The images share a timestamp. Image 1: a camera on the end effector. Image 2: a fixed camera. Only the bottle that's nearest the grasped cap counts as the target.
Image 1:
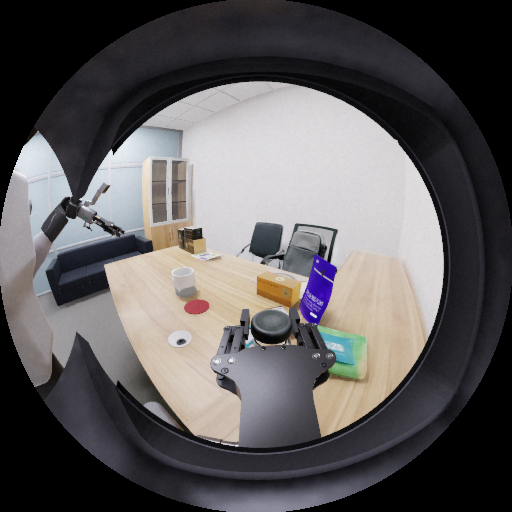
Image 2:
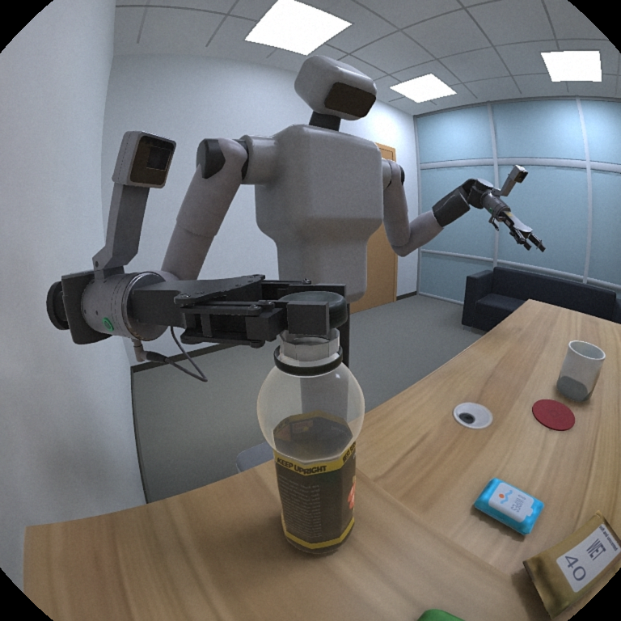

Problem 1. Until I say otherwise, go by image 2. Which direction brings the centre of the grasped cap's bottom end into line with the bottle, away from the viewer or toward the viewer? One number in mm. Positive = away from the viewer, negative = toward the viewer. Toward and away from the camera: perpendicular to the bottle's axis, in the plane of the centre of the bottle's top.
0.3
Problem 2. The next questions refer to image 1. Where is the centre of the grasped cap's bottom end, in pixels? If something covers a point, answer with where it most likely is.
(271, 329)
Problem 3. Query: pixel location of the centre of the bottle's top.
(270, 336)
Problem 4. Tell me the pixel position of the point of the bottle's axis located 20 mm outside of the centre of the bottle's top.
(272, 322)
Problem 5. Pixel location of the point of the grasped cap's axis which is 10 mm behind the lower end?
(271, 322)
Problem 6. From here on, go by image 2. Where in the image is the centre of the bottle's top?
(309, 333)
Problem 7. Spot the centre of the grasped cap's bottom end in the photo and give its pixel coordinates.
(311, 319)
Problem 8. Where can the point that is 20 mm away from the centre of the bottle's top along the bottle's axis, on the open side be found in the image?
(308, 300)
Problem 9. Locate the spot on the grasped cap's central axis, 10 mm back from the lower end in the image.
(310, 303)
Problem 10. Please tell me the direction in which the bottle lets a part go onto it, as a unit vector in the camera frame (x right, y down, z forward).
[0.04, 0.95, 0.30]
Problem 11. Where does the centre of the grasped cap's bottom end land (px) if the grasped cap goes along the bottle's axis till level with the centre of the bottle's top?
(312, 333)
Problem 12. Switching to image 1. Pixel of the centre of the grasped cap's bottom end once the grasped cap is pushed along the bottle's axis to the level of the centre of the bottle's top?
(270, 335)
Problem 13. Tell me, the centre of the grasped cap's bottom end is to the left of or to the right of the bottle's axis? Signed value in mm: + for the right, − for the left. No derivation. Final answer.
-0.3
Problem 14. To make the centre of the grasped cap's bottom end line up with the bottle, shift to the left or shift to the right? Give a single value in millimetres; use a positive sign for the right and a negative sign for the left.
0.3
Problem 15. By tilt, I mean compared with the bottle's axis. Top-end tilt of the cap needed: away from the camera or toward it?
The top end needs tilting 2° away from the camera.
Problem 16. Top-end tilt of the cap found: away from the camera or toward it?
The top end is tilted 2° toward the camera.
